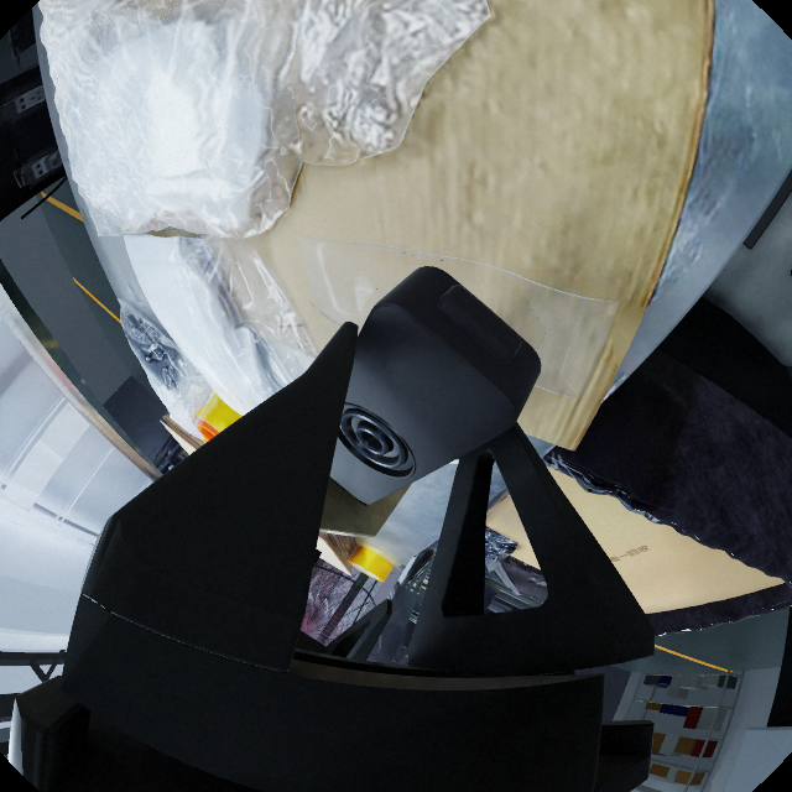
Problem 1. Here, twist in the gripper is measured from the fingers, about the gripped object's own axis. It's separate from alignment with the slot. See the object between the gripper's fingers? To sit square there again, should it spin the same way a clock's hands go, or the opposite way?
It should spin the opposite way to a clock's hands, by 22°.

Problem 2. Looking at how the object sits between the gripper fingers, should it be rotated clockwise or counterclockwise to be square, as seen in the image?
Counterclockwise

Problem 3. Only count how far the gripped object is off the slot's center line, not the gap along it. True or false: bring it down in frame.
False

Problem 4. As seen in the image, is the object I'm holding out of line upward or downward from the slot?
downward

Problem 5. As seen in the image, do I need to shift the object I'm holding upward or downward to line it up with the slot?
upward

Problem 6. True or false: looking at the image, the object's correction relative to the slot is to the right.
True

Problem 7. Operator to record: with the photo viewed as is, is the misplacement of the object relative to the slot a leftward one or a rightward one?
Leftward

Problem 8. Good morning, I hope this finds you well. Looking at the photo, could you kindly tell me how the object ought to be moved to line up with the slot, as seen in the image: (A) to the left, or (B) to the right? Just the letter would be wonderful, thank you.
B
